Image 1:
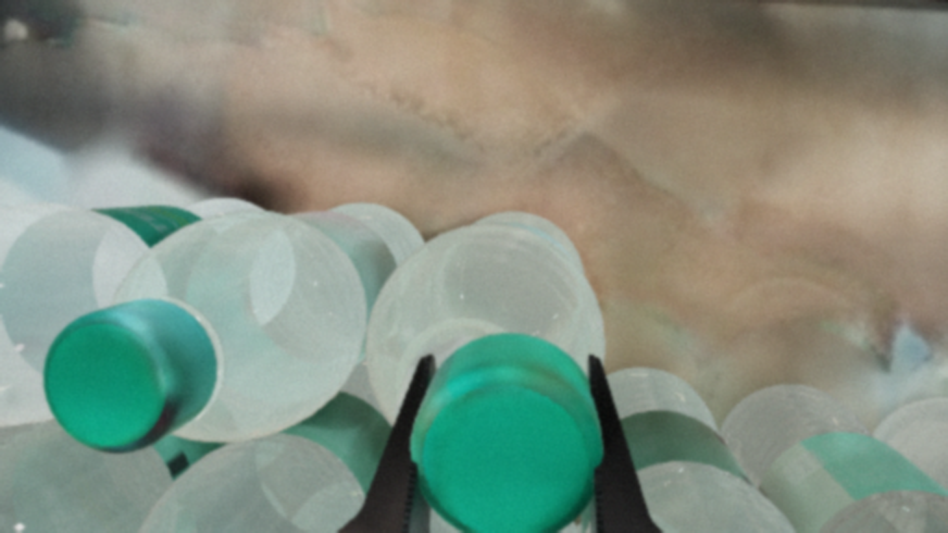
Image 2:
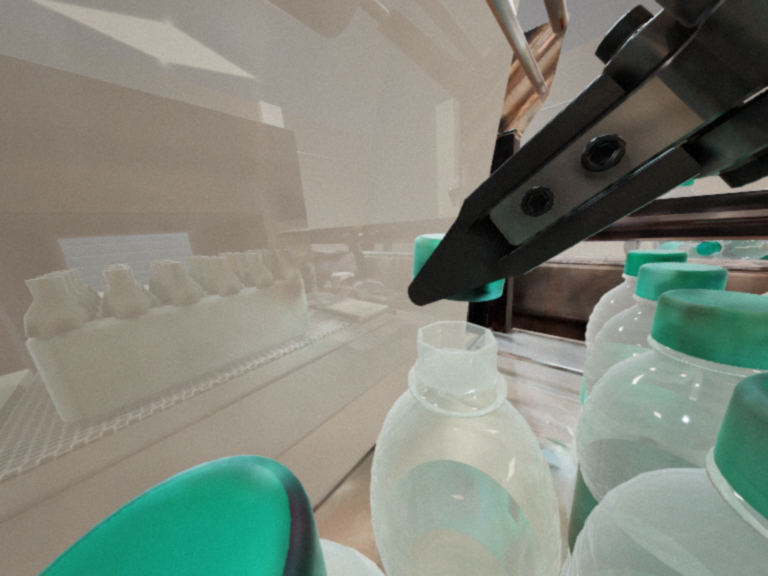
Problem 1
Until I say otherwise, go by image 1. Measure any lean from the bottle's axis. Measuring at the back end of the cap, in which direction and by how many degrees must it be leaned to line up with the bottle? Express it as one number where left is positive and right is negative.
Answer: +2°
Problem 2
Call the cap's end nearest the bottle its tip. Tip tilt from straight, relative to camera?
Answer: 7° toward the camera.
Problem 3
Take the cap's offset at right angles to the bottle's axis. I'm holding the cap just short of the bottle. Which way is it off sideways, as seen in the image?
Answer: Right.
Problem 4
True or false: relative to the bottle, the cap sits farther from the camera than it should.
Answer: False
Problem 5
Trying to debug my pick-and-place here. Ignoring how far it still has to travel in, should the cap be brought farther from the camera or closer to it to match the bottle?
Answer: Farther
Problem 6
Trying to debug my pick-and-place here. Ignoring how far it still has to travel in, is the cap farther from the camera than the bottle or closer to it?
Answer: Closer
